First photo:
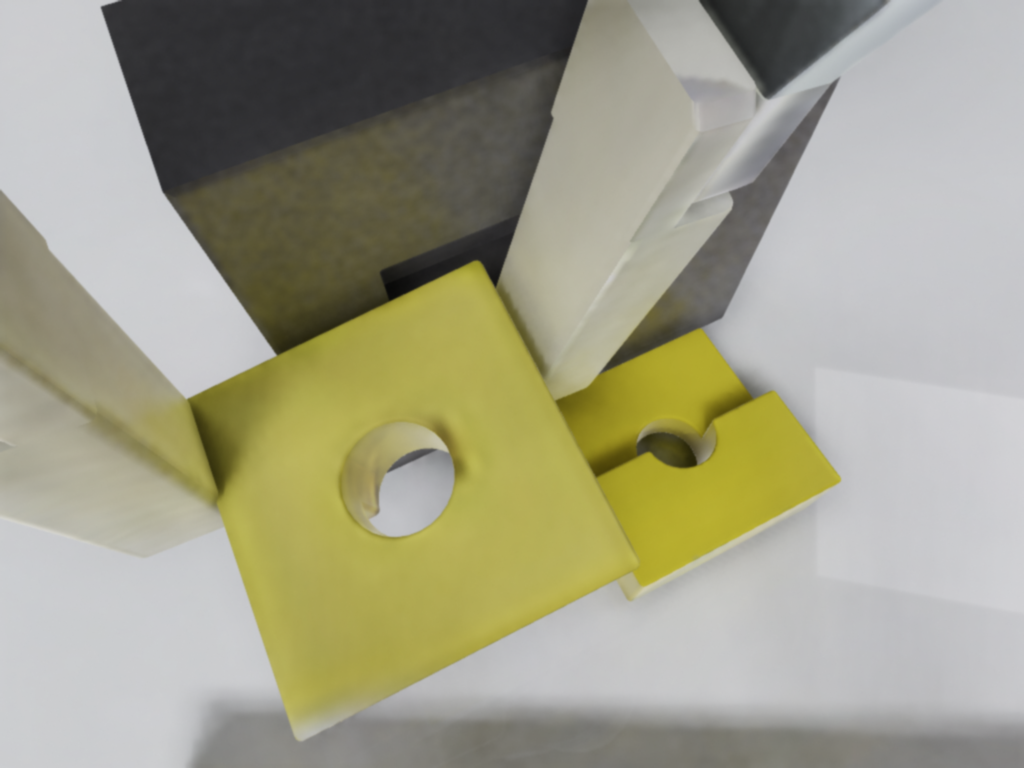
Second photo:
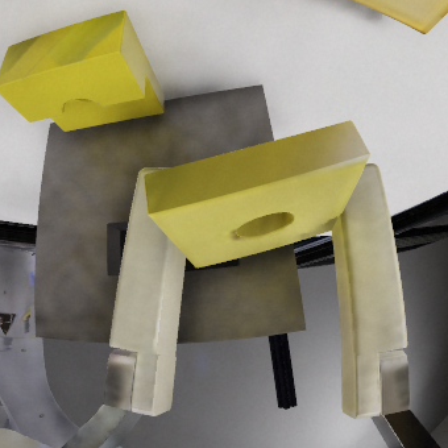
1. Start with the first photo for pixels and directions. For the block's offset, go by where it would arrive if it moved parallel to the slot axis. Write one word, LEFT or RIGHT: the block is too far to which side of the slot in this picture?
LEFT

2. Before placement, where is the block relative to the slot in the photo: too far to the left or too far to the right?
It's too far to the left.

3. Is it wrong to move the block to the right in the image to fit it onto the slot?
No

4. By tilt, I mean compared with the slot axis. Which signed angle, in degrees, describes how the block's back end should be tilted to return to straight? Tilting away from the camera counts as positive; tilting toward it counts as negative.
-7°

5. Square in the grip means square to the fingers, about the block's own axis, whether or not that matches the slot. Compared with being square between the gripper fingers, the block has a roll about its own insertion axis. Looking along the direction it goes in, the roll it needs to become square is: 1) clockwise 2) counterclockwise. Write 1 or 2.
1

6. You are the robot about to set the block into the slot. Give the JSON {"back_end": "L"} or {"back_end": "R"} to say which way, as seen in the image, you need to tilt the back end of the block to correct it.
{"back_end": "R"}

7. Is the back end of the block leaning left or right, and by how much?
Left, 2°

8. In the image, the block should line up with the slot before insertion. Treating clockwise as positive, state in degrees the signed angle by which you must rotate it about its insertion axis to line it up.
+8°

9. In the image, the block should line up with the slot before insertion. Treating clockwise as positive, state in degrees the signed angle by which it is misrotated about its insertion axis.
-8°

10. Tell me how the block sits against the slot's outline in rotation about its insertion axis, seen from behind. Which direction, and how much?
Counterclockwise, 8 degrees
